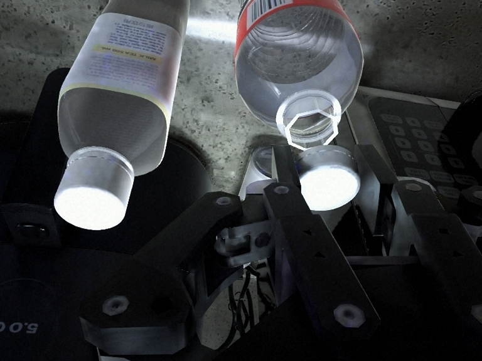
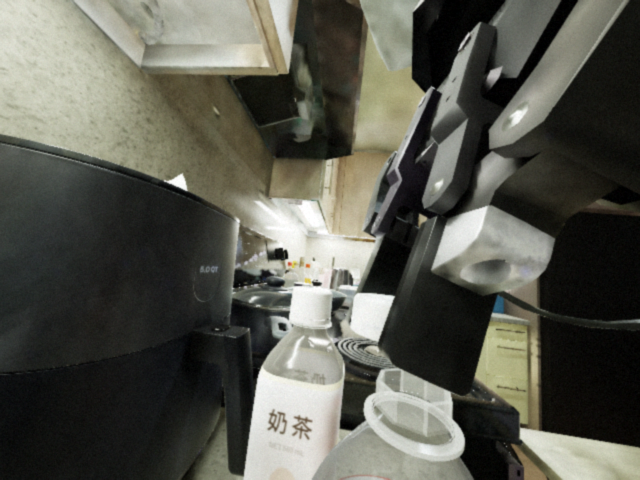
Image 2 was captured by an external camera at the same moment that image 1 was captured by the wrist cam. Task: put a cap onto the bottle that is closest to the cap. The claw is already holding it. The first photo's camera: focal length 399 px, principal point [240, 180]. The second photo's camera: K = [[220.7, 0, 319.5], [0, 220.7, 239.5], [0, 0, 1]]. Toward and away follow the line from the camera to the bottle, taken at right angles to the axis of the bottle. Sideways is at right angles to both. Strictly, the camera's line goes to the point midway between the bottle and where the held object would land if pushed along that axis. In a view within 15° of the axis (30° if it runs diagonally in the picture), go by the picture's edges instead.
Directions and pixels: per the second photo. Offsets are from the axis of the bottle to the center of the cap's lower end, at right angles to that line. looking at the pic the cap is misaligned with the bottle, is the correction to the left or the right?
to the right
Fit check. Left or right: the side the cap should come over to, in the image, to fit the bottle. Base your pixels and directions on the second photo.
Right
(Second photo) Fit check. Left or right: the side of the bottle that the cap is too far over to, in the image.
Left
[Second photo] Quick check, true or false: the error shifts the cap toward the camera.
True
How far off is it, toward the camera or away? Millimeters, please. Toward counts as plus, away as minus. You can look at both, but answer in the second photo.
+6 mm
